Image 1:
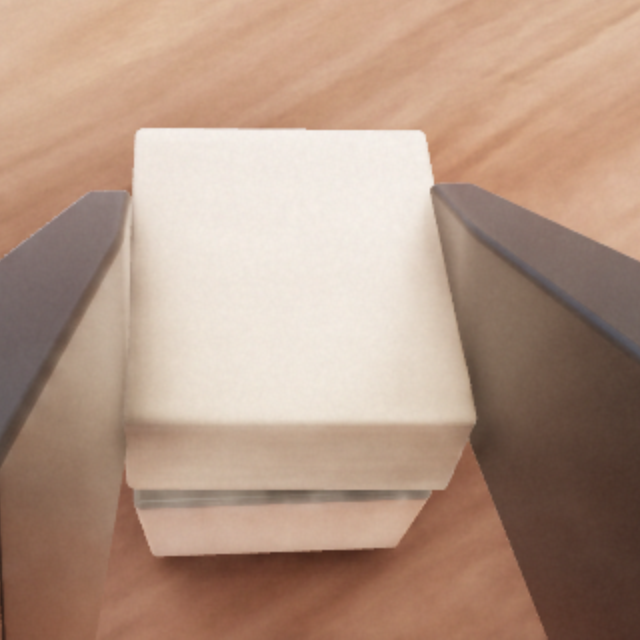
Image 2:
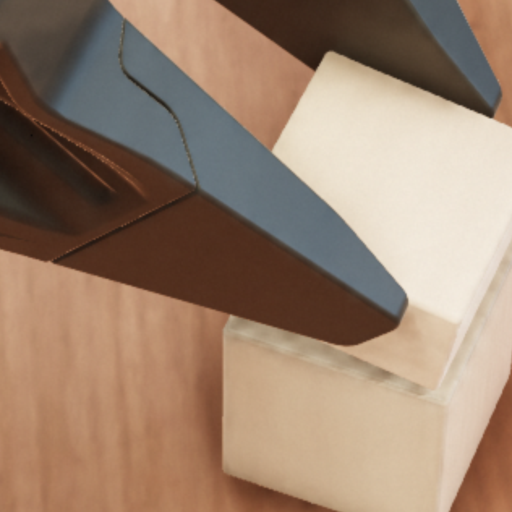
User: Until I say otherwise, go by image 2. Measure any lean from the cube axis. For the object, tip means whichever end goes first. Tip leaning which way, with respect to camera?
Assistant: Away from the camera.

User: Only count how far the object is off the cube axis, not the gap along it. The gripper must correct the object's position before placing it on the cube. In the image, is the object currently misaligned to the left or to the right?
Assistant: To the left

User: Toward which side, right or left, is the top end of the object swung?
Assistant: right

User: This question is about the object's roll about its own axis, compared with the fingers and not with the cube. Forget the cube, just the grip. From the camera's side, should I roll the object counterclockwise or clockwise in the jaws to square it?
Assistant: counterclockwise
